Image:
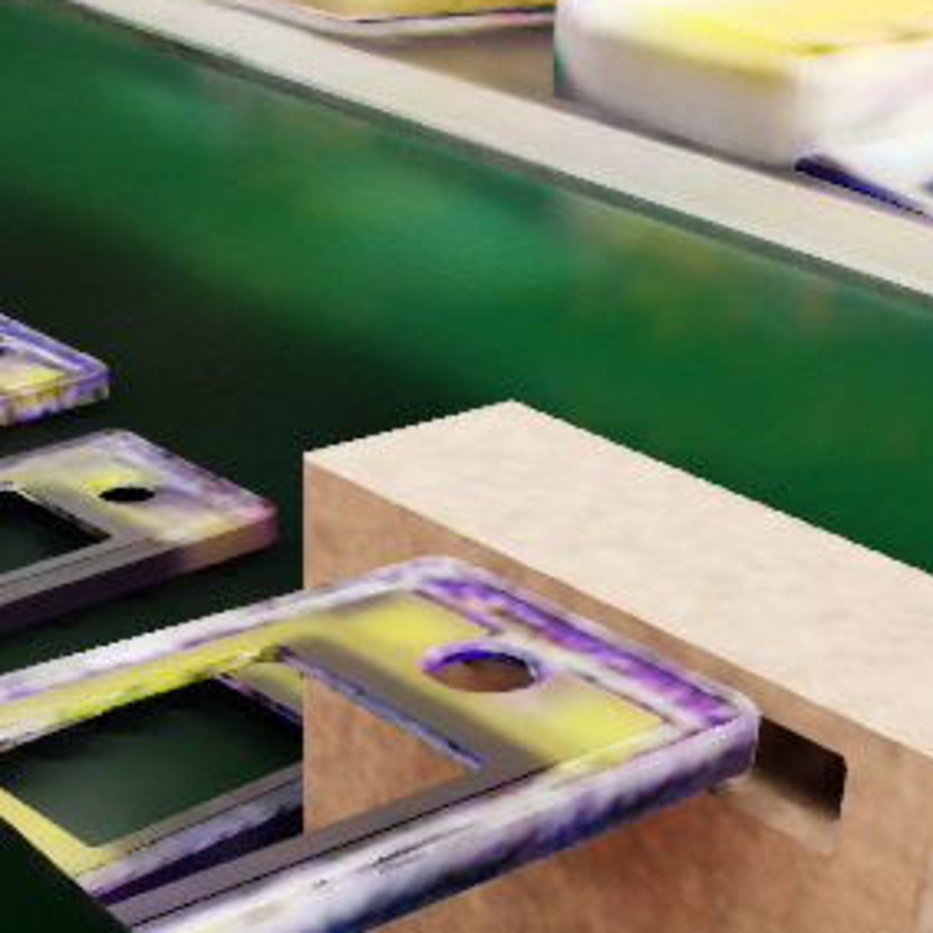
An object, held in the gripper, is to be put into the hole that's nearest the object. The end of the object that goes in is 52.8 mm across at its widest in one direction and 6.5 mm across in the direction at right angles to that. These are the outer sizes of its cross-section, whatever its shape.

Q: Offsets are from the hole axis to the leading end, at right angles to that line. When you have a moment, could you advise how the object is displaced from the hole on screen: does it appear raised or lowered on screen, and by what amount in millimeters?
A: Raised, 7 mm
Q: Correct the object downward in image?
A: Yes
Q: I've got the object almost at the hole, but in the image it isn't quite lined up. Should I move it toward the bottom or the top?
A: bottom
